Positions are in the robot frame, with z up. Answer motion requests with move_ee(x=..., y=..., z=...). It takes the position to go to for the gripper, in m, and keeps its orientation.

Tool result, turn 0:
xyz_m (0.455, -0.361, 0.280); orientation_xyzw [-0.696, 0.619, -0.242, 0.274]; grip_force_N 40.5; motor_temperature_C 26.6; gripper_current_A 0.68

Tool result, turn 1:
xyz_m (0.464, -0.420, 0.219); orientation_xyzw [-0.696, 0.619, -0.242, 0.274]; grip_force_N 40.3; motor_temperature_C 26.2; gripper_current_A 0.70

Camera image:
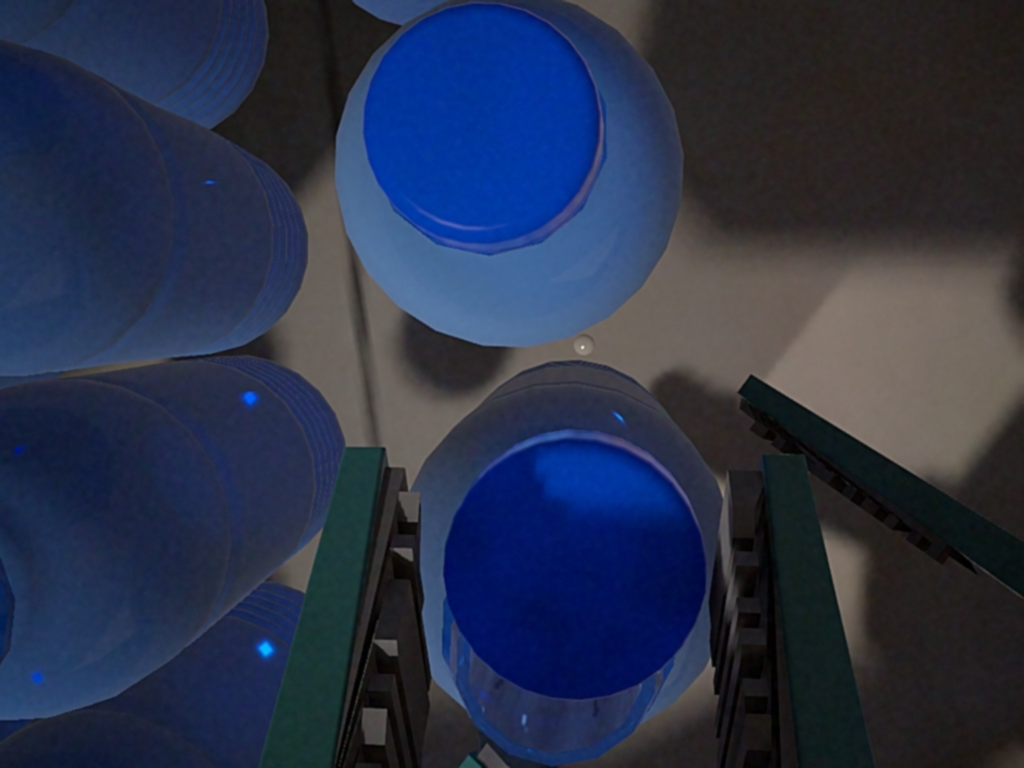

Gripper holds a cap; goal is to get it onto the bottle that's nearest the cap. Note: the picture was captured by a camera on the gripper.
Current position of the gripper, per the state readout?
(0.464, -0.420, 0.219)
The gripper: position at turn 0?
(0.455, -0.361, 0.280)
